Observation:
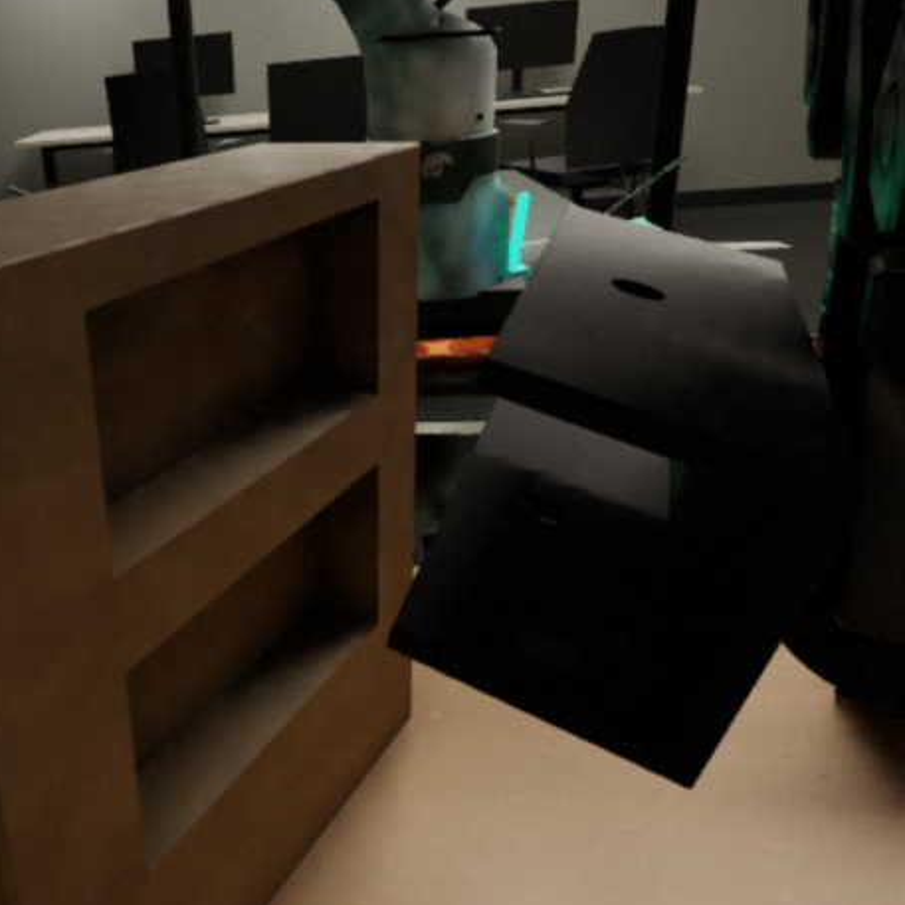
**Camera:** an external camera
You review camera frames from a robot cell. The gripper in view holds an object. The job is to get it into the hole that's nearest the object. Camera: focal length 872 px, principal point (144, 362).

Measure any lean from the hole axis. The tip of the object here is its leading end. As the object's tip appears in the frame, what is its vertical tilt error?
Tip tilted up

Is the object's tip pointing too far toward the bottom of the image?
No

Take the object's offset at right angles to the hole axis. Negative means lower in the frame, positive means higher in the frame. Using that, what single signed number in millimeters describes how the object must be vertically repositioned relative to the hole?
-2.5 mm

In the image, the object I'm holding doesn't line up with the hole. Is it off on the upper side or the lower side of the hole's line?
upper

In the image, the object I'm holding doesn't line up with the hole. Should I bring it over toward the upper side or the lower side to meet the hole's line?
lower

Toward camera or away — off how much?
1.1 mm toward the camera.

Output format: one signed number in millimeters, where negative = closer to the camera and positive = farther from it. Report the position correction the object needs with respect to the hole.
1.1

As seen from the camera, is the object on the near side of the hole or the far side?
near

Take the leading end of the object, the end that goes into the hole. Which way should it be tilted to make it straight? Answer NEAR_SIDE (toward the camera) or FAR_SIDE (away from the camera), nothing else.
FAR_SIDE

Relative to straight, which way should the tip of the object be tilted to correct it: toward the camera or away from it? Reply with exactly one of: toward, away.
away

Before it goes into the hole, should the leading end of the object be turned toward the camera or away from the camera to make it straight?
away
